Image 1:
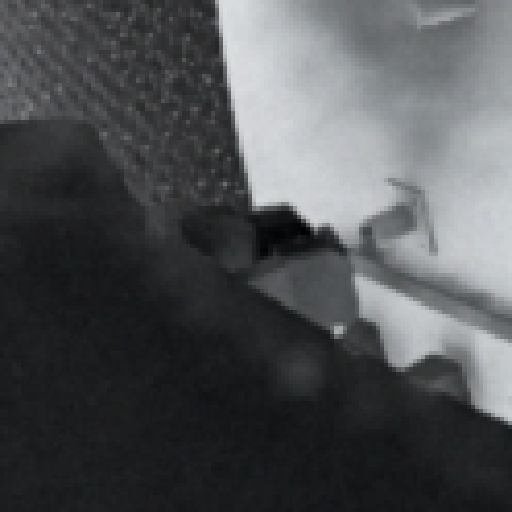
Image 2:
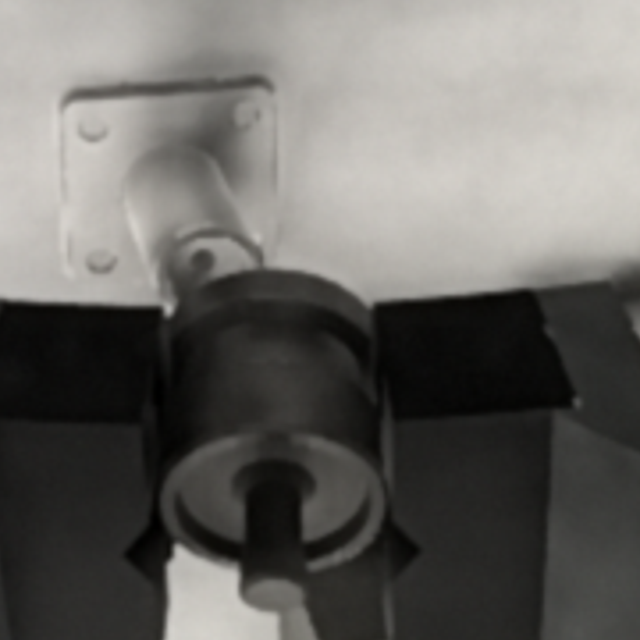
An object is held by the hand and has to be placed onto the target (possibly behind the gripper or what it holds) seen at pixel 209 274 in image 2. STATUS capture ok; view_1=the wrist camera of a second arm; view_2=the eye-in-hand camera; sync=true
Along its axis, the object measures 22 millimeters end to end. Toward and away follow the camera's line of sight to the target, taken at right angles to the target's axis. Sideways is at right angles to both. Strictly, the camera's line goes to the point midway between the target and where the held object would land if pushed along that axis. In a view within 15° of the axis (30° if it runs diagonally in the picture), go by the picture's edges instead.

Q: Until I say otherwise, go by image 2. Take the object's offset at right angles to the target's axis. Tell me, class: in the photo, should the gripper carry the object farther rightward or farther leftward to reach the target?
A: It should carry it farther leftward.

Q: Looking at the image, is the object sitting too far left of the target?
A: No

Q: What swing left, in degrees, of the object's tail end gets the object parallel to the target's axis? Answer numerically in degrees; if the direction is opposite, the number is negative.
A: -15

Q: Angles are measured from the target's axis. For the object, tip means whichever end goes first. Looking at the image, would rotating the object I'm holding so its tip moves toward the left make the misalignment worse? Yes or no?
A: No

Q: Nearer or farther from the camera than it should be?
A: farther

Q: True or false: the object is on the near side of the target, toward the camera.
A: False

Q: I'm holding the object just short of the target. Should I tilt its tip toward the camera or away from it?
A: Away from the camera.

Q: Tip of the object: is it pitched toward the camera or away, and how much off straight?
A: Toward, 3°
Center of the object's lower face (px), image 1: (340, 250)
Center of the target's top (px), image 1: (366, 235)
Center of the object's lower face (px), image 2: (271, 349)
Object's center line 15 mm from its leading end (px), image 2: (272, 506)
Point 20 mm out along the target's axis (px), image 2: (276, 423)
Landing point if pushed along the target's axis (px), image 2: (234, 273)
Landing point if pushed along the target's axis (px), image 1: (371, 237)
